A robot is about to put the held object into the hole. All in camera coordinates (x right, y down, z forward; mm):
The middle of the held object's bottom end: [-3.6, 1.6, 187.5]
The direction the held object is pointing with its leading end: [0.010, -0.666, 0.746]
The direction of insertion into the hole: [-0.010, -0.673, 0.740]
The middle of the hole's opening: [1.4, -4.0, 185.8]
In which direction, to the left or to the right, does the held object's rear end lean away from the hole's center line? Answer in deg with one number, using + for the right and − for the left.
-1.2
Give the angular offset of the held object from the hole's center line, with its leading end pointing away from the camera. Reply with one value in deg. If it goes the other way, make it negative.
0.5
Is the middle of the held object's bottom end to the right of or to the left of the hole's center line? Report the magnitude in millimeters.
Left, 5.0 mm
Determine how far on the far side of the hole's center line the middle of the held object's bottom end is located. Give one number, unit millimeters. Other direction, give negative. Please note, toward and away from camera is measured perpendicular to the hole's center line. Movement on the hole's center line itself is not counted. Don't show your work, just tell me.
5.3
